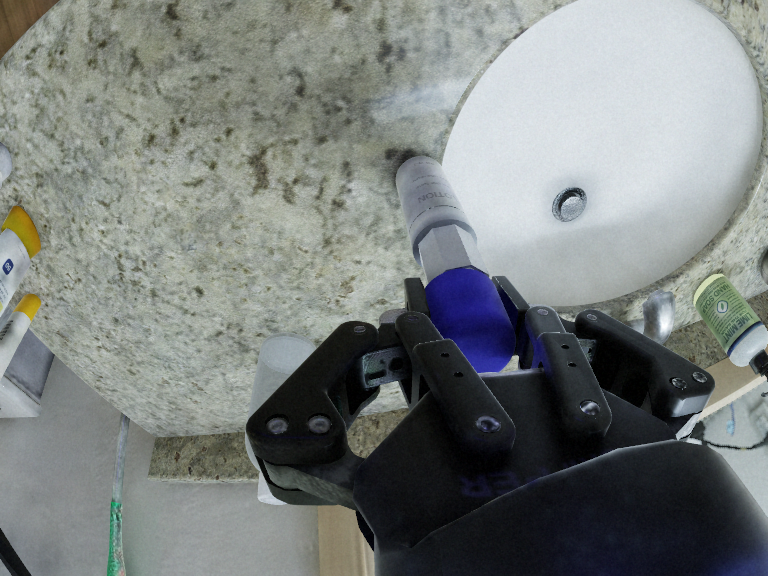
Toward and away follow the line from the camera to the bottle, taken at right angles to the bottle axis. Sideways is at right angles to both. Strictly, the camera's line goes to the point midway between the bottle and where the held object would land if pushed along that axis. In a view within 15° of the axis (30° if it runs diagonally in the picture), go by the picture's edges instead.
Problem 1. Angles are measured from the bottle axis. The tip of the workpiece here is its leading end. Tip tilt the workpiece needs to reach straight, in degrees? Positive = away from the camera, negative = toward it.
-11°

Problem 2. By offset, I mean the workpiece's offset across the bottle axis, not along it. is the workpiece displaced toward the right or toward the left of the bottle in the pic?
toward the left

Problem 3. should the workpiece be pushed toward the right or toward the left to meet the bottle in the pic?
toward the right
